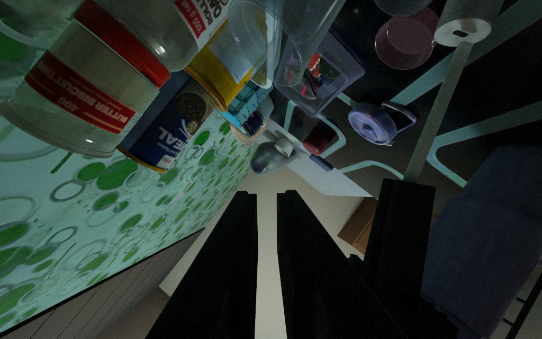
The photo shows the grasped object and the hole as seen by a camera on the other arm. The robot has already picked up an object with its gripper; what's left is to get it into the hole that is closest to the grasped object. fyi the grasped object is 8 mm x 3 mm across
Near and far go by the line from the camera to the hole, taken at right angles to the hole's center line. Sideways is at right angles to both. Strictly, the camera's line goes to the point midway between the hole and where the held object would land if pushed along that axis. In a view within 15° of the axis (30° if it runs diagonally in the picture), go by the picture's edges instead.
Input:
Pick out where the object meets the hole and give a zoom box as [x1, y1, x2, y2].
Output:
[400, 0, 500, 100]
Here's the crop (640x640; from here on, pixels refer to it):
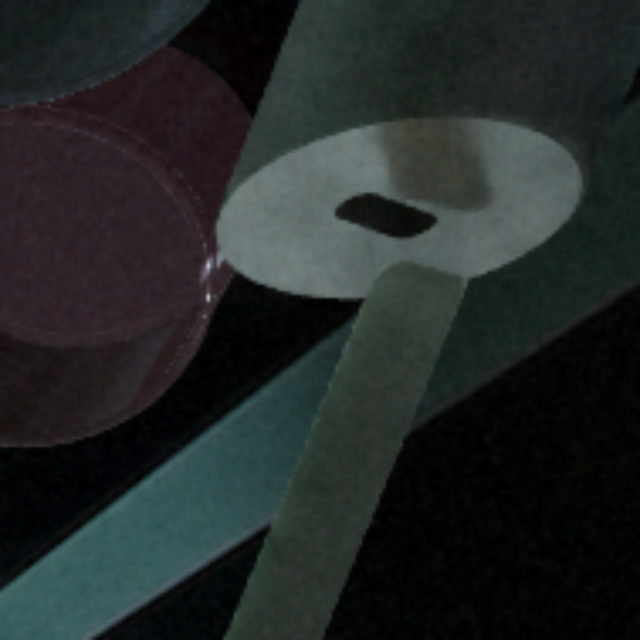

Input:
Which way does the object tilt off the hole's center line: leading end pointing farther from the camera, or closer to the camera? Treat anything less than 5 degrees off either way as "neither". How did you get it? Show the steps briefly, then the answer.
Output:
If it were straight, the object would be seen about 59° from end-on
It's seen about 50° from end-on
Its rear end leans 59 - 50 = 9° closer to the camera, so its leading end points farther from the camera
Answer: Farther

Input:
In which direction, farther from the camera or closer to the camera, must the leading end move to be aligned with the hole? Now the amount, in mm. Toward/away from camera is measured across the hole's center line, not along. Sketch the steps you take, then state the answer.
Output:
Leading end at (421, 278), hole at (385, 216)
Gap along the axis ≈ 7.4 mm
Pushed straight in, it lands at (450, 205)
Its miss has a component of 8.4 px closer to the camera
Scale that way ≈ 6.77 px/mm
Offset = 8.4 / 6.77 = 1.2 mm
Answer: 1.2 mm farther

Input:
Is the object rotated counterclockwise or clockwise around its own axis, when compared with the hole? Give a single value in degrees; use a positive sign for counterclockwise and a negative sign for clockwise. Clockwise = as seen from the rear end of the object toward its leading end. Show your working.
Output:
Across its leading end, its midline runs from (380, 267) to (461, 290)
Matched to the hole, that would run from (387, 262) to (454, 294)
So it's rolled about 10° counterclockwise
Answer: 10

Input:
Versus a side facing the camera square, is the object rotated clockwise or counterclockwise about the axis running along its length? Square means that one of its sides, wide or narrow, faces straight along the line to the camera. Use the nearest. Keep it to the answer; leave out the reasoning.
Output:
Clockwise
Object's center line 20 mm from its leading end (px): (348, 455)
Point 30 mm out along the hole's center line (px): (271, 498)
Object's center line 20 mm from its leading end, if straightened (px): (342, 471)
